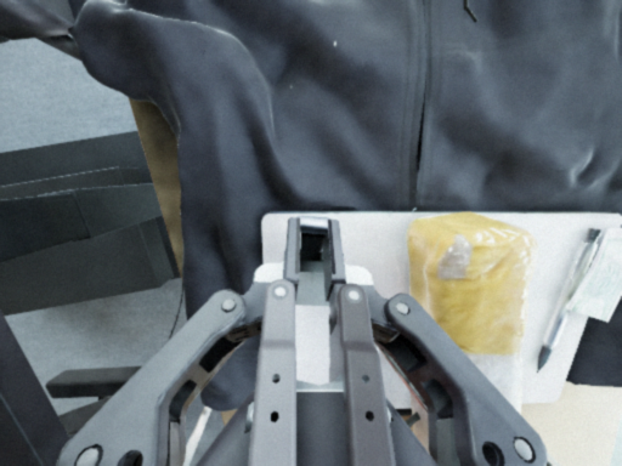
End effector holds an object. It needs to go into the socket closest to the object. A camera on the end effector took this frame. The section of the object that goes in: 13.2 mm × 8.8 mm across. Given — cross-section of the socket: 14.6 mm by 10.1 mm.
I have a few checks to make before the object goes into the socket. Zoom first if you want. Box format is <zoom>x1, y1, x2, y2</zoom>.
<zoom>240, 160, 370, 290</zoom>
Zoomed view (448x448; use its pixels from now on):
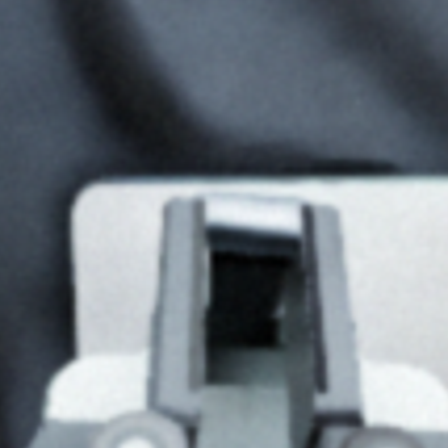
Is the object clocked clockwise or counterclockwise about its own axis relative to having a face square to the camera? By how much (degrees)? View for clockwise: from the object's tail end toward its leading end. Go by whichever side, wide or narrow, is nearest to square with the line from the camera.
counterclockwise, 3 degrees
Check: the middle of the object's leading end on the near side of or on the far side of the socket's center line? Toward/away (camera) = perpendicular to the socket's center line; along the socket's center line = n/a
far side
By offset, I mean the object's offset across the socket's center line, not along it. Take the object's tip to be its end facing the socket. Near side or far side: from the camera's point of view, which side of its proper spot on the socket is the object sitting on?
Far side
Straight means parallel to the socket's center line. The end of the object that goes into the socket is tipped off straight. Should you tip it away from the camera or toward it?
toward
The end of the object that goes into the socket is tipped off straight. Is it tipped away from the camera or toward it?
away
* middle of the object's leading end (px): (245, 296)
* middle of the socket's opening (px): (239, 327)
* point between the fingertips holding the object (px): (245, 242)
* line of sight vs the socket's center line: 50 degrees
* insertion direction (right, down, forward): [-0.08, 0.82, 0.57]
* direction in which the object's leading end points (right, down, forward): [-0.05, 0.55, 0.83]
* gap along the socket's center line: 3.1 mm
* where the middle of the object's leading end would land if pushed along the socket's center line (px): (243, 310)
